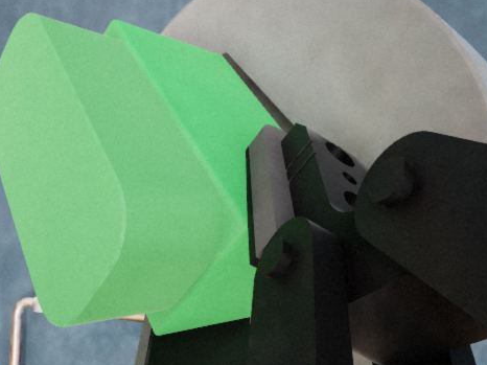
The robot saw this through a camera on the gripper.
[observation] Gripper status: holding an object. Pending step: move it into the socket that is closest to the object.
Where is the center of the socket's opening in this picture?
[259, 180]
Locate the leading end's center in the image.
[246, 172]
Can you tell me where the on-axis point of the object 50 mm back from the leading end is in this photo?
[69, 151]
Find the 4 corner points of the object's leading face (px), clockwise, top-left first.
[223, 54], [363, 225], [275, 313], [167, 136]
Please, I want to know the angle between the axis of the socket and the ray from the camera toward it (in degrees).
33°
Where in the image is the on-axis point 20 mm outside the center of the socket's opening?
[213, 183]
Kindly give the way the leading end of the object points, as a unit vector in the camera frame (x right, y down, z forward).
[0.68, 0.12, 0.72]
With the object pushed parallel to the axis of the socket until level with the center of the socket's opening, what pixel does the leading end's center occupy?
[259, 171]
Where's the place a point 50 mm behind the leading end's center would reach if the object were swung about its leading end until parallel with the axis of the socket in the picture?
[87, 180]
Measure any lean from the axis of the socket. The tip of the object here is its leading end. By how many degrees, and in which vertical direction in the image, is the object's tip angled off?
7° down
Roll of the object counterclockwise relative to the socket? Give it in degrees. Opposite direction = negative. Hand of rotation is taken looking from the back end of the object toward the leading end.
1
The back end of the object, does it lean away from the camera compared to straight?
Yes
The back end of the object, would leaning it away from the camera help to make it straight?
No
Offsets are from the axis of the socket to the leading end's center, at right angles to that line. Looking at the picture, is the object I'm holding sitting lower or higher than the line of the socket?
higher
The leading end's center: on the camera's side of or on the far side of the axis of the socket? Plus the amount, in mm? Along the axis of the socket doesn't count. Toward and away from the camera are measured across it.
Camera's side, 0.4 mm
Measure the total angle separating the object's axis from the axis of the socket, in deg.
9°
